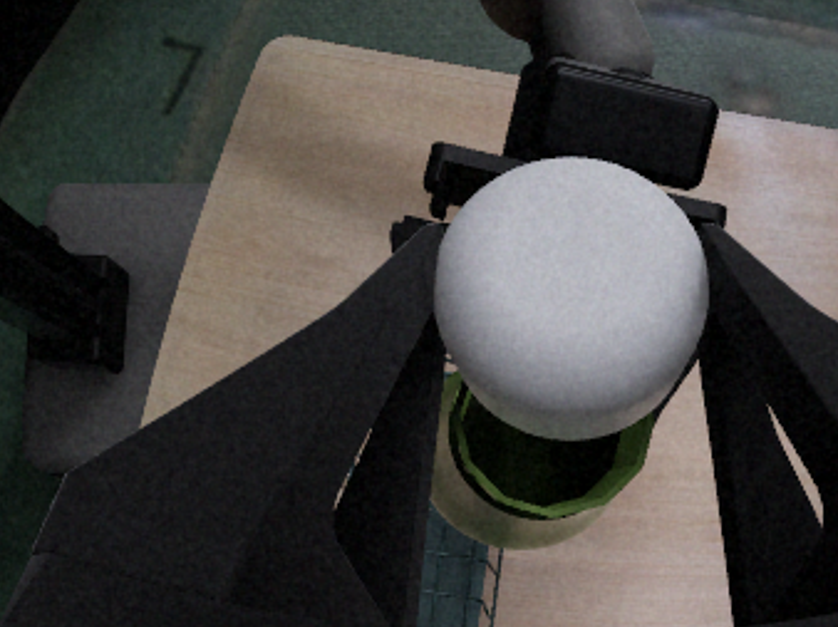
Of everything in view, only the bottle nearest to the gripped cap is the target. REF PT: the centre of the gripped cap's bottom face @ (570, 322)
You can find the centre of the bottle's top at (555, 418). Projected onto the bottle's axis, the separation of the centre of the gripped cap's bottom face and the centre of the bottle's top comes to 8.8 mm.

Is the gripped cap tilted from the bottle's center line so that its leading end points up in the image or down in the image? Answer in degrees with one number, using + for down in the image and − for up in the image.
5.0
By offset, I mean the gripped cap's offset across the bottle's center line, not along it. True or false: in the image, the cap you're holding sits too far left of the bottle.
False
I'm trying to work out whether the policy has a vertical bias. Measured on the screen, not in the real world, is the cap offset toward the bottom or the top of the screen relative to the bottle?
Top
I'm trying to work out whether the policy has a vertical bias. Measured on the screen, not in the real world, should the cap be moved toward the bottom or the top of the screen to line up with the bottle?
Bottom
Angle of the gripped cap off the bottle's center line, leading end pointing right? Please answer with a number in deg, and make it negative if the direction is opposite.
6.6
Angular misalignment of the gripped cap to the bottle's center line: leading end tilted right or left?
Right
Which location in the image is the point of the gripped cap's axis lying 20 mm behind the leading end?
(572, 283)
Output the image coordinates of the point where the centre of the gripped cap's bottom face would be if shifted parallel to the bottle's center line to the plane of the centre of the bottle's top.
(564, 332)
